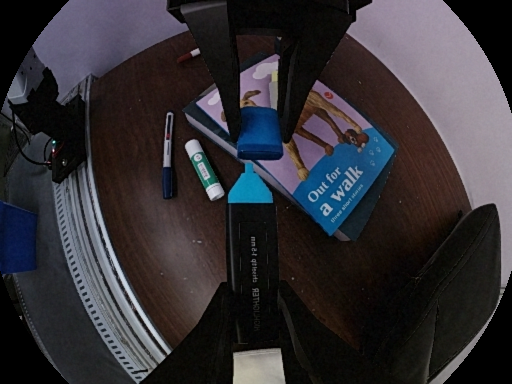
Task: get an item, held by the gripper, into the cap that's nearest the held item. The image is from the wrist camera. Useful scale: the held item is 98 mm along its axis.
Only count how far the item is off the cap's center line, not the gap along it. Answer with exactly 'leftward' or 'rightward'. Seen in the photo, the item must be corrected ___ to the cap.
rightward
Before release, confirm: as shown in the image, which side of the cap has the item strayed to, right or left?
Left
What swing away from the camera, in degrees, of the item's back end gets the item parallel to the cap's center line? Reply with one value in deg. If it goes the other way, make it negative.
5
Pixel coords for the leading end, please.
[249, 162]
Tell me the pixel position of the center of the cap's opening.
[260, 155]
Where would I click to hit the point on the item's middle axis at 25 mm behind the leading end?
[250, 205]
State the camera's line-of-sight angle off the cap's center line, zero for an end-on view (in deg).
67
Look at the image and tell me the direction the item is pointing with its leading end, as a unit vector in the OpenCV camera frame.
[-0.04, -0.95, 0.30]
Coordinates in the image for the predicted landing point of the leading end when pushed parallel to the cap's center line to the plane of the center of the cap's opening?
[248, 156]
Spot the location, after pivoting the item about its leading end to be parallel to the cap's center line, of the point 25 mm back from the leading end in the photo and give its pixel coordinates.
[250, 205]
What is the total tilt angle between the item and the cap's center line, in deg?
5
